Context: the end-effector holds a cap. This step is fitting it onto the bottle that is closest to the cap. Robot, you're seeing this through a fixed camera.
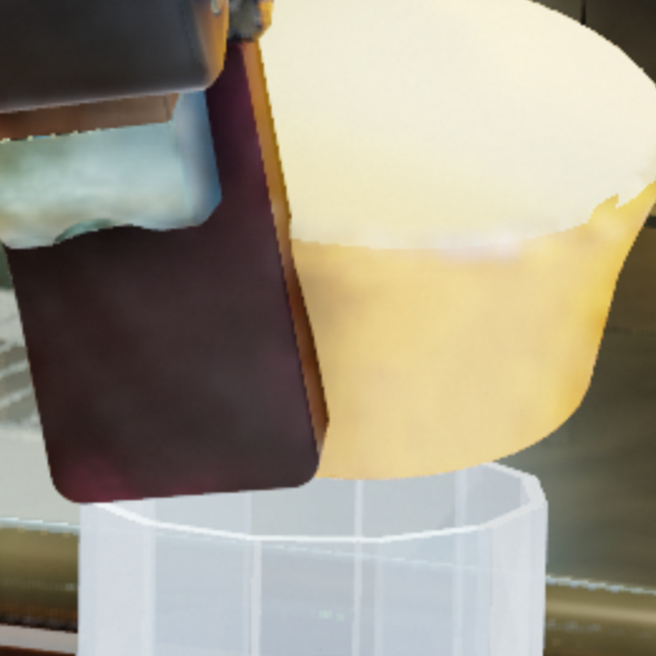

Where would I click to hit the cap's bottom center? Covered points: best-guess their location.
(324, 342)
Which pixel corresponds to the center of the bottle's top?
(307, 487)
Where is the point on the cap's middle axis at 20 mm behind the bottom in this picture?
(345, 130)
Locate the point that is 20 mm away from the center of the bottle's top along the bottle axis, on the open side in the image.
(311, 259)
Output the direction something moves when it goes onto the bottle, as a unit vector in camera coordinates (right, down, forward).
[-0.01, 0.98, 0.20]
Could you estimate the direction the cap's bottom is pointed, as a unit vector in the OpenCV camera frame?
[-0.06, 0.86, 0.50]
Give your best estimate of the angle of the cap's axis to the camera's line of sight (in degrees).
61°
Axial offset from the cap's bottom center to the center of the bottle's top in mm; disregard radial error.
14.2 mm
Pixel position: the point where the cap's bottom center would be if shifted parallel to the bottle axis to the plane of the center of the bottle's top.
(320, 507)
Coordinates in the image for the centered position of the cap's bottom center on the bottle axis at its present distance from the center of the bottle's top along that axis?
(310, 325)
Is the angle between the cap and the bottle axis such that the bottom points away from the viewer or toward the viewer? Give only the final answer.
Away
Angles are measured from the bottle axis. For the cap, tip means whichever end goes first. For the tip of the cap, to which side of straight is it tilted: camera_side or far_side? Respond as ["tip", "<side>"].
["tip", "far_side"]
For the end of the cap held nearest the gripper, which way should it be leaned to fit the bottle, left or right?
left
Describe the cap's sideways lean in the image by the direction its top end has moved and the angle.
Right, 4°
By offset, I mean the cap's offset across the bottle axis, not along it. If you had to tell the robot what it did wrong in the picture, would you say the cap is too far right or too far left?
I'd say it's too far right.
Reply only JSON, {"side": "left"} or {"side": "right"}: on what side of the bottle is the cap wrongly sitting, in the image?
{"side": "right"}
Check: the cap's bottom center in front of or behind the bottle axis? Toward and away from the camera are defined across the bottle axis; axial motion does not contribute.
In front
